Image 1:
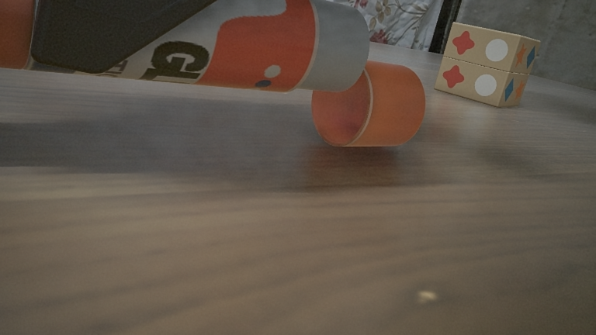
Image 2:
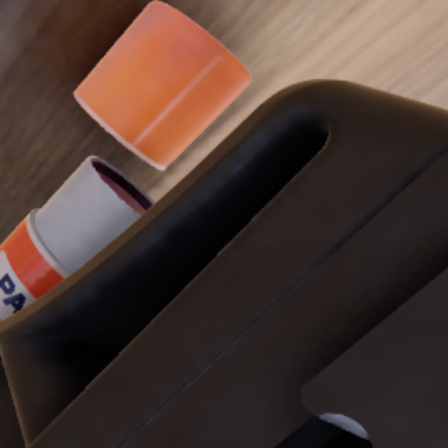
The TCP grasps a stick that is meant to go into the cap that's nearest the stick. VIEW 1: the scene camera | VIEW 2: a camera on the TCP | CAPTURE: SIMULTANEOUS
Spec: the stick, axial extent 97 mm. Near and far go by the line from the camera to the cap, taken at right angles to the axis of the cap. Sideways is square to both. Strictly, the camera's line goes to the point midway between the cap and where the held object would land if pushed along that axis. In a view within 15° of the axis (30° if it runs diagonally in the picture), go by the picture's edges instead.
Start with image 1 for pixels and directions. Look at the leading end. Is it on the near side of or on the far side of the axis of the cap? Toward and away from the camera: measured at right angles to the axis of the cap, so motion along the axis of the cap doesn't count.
near side
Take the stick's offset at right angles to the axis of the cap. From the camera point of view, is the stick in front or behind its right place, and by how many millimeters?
In front, 5.4 mm
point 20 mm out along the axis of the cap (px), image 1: (284, 98)
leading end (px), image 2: (132, 193)
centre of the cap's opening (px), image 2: (118, 130)
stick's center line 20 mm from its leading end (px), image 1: (281, 40)
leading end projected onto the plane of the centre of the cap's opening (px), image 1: (356, 52)
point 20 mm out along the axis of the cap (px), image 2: (61, 191)
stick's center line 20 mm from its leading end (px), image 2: (69, 255)
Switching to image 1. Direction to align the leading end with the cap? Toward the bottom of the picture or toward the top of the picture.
down
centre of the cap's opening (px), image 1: (338, 101)
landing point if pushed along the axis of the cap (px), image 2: (154, 170)
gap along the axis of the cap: 6.5 mm
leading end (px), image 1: (339, 49)
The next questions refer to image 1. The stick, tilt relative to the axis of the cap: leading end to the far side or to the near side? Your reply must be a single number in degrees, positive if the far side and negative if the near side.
0.0
